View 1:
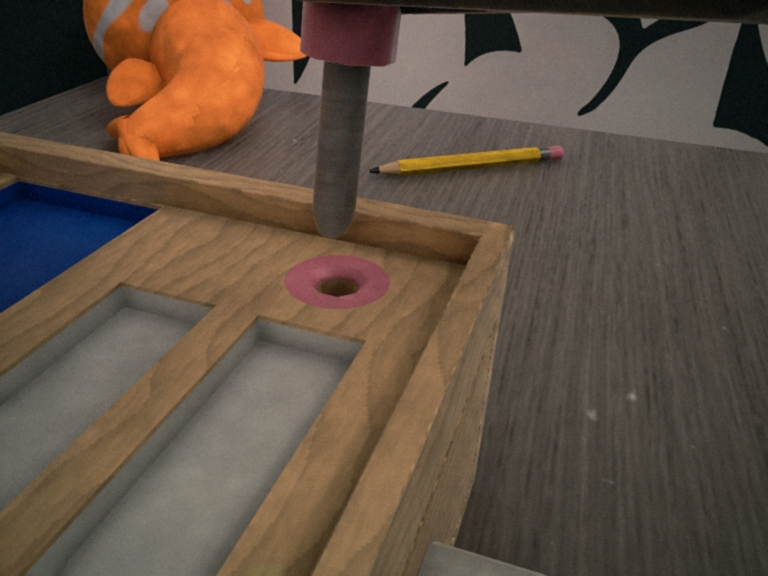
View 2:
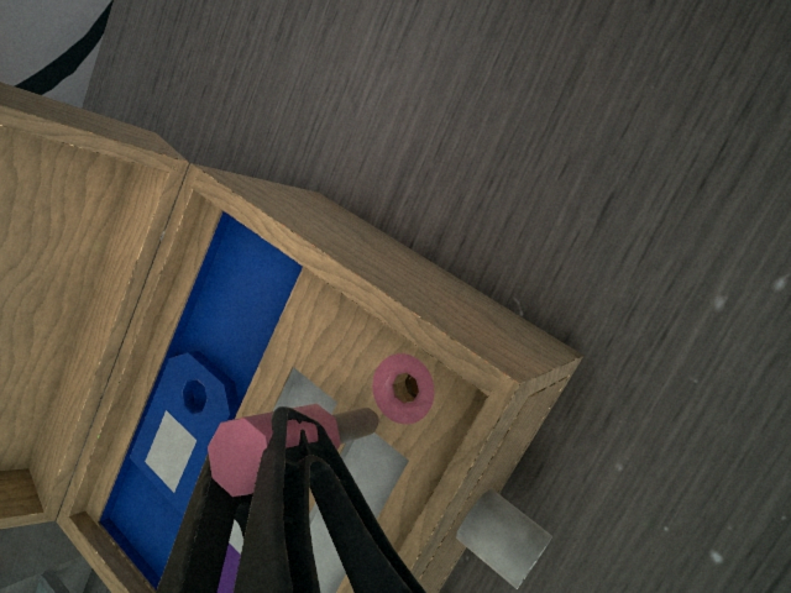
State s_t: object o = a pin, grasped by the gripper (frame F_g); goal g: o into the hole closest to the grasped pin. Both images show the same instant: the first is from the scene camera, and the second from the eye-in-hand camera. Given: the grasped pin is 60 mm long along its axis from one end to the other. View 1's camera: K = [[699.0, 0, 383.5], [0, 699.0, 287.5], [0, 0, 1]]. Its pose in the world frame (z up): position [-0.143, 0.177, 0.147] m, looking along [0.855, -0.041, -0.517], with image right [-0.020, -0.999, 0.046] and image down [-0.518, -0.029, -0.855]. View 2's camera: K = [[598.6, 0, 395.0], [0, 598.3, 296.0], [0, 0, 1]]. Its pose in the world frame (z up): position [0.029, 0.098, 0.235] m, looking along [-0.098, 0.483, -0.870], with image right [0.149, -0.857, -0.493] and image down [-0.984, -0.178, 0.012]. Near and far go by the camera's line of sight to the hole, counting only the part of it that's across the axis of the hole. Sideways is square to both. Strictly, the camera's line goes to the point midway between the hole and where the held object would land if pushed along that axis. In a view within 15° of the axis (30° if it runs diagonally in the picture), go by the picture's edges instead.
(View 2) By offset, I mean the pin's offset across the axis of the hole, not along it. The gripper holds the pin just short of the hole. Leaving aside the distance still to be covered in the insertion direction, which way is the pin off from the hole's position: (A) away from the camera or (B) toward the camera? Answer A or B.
A
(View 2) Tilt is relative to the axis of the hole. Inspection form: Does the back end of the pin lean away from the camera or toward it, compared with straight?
The back end leans 6° toward the camera.
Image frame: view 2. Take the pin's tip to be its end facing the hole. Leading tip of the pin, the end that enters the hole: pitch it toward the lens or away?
Toward the lens
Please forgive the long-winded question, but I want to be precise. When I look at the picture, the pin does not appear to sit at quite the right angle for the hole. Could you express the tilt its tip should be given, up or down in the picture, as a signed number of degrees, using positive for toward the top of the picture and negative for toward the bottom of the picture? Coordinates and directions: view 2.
+2°
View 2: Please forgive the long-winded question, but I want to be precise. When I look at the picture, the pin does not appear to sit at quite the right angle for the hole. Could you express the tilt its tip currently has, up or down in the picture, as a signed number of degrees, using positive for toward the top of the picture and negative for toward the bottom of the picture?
-2°
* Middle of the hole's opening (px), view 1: (337, 280)
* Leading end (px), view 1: (331, 233)
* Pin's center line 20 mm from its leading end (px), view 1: (341, 128)
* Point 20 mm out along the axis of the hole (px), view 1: (338, 191)
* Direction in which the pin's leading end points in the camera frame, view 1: [-0.12, 0.89, 0.43]
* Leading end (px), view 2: (371, 419)
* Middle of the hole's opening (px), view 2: (402, 388)
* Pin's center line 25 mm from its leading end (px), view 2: (327, 432)
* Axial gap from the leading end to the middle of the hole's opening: 14.7 mm
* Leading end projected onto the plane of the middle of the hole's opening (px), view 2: (396, 410)
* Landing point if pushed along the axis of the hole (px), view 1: (331, 298)
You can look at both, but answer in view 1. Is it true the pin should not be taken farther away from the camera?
No
